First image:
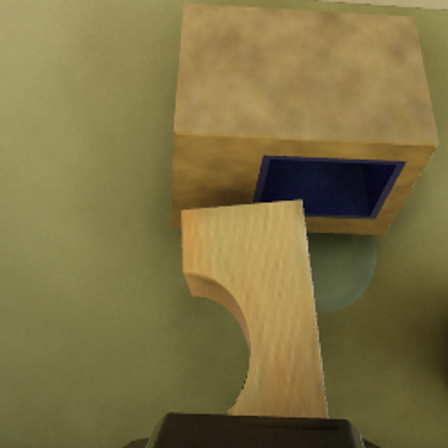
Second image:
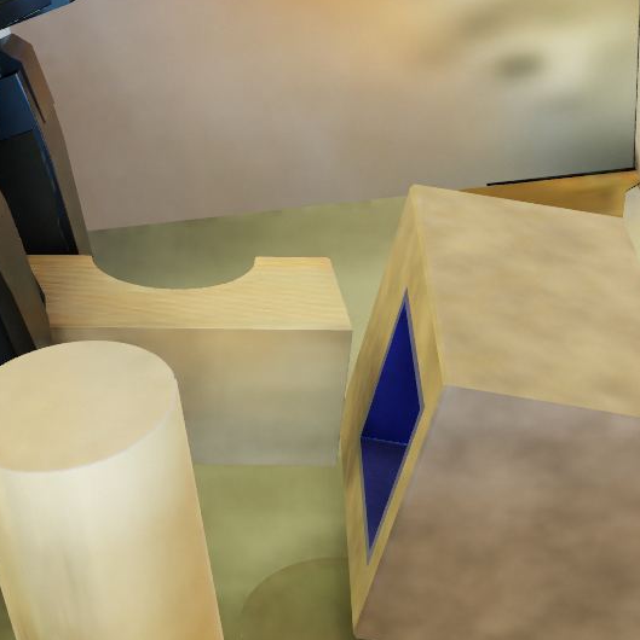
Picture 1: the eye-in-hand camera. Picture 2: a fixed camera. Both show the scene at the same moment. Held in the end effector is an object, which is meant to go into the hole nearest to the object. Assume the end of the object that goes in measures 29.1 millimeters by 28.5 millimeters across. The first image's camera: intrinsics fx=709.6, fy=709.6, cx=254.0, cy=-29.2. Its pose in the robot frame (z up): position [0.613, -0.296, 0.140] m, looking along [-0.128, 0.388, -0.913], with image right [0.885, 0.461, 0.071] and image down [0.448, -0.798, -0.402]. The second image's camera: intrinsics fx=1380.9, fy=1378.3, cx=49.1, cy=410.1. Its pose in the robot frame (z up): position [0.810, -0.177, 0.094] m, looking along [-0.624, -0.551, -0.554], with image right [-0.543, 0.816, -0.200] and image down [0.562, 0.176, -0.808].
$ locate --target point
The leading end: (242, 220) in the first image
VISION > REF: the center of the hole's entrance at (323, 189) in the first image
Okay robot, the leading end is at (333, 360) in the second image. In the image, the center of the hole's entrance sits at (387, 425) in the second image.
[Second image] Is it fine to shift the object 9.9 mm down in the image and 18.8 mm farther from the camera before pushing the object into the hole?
No. That move goes the wrong way. Swing the object's tail end 9° up in the image, pivoting on its leading end. Twist it 6° clockwise, as seen from its tail end. Shift the object 9.9 mm down in the image and 18.8 mm closer to the camera. Then push it straight in.
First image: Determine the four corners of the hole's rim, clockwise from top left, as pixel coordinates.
(270, 159), (396, 164), (369, 216), (257, 212)
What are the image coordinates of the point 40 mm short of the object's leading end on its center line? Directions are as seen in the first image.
(256, 403)
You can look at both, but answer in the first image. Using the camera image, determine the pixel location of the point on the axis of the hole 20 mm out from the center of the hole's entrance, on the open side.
(329, 267)
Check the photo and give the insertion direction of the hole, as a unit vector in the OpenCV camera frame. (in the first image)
[0.00, -0.74, 0.67]
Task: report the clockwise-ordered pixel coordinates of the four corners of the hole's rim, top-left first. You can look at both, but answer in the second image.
(404, 301), (420, 409), (369, 551), (360, 437)
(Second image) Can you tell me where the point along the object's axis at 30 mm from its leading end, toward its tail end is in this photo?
(171, 358)
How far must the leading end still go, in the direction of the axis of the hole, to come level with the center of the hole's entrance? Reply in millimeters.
8.1 mm
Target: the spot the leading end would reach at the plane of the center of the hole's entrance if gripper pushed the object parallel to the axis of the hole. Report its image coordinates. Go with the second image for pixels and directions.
(376, 367)
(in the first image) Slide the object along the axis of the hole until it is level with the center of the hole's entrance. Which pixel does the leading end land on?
(242, 190)
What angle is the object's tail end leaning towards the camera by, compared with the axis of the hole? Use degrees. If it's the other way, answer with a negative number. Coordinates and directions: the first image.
-8
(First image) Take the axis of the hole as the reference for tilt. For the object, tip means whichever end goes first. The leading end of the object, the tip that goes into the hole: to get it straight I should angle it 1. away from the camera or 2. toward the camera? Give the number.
1
